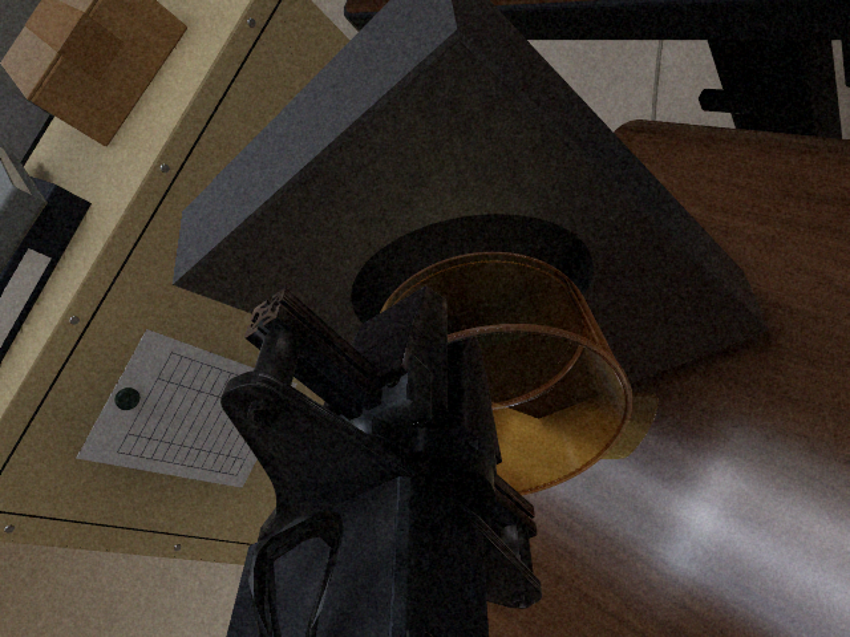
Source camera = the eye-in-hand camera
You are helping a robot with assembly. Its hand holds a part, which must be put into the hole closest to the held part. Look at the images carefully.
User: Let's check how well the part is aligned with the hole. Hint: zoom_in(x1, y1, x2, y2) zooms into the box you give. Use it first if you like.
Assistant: zoom_in(220, 120, 690, 590)
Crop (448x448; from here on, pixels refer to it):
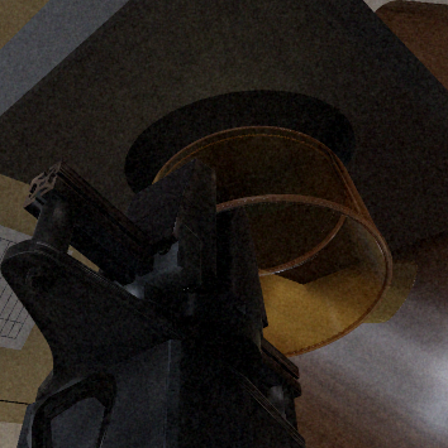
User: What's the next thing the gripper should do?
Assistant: Tilt the part's rear end 18° to the far side, pivoting on its leading end. Shift the part 10.4 mm to the near side. Then slide it straight in.
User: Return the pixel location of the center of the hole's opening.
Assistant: [239, 165]
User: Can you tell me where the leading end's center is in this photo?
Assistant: [248, 208]
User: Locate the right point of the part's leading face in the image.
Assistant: [350, 191]
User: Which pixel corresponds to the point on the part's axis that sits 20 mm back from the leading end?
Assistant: [254, 246]
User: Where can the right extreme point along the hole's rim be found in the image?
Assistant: [355, 146]
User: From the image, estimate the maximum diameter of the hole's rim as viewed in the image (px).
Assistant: 233
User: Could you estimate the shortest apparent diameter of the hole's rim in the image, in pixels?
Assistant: 125
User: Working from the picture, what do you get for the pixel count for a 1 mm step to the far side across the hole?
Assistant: 1.4
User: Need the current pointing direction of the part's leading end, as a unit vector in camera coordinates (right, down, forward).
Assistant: [-0.05, -0.66, 0.75]
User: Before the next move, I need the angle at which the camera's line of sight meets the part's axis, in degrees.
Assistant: 44
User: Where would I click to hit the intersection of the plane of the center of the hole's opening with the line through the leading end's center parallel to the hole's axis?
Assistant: [243, 179]
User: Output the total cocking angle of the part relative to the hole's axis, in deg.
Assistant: 18
